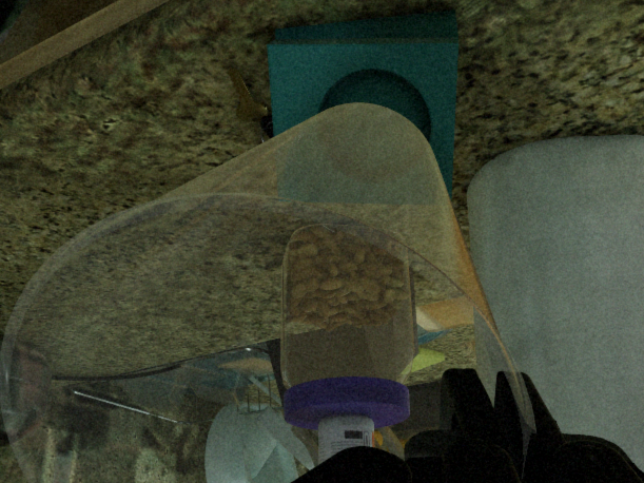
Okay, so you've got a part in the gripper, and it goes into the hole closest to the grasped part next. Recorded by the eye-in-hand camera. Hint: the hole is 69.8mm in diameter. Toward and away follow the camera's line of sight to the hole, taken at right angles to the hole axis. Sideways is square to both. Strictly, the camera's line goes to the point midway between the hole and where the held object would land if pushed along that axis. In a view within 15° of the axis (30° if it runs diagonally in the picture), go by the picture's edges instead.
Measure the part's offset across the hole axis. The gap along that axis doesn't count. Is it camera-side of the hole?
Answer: Yes.
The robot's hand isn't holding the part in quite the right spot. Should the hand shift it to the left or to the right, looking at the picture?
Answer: It should shift it to the left.
